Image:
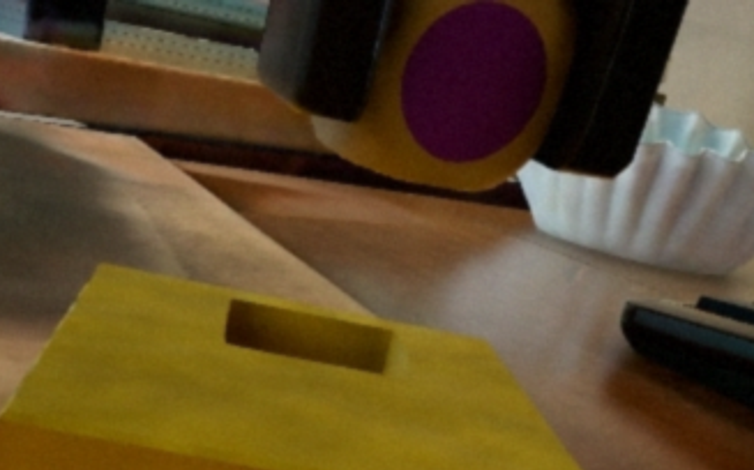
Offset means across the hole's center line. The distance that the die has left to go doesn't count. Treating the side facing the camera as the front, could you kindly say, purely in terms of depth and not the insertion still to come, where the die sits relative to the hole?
In front of it
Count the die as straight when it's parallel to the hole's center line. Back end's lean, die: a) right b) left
a
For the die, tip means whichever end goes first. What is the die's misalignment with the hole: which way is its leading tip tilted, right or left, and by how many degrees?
Left, 2.5 degrees
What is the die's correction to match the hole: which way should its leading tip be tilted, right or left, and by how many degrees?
Right, 2.5 degrees
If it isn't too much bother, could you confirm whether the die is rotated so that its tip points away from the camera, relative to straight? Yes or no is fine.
Yes
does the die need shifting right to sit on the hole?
no
